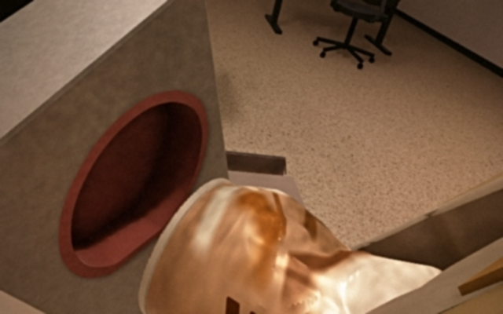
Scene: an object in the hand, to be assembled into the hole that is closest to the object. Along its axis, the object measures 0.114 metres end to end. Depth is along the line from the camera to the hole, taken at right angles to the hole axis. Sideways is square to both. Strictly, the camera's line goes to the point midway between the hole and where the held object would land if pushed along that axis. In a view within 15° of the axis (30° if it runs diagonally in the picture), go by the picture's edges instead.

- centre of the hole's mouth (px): (147,185)
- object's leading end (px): (190,245)
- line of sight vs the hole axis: 60.9 deg
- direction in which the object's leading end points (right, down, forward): [-0.86, -0.41, 0.32]
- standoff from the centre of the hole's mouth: 20.8 mm
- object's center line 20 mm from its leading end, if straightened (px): (235,273)
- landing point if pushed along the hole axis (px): (146,217)
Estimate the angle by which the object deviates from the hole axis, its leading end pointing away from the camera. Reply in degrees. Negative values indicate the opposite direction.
0.6
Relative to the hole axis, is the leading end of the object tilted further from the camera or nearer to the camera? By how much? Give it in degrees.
0.6 deg further
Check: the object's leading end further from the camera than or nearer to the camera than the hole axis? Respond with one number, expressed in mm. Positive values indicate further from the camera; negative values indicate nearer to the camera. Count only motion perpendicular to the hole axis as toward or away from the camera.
13.5
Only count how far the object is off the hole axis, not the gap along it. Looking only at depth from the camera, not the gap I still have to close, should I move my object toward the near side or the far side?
Toward the near side.
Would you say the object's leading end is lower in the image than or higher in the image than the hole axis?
lower
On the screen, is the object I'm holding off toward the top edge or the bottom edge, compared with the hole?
bottom
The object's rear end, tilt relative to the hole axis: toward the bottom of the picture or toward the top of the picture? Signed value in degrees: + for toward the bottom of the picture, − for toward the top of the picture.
-1.2
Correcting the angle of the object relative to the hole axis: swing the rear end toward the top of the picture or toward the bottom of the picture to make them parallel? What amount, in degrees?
1.2 deg down
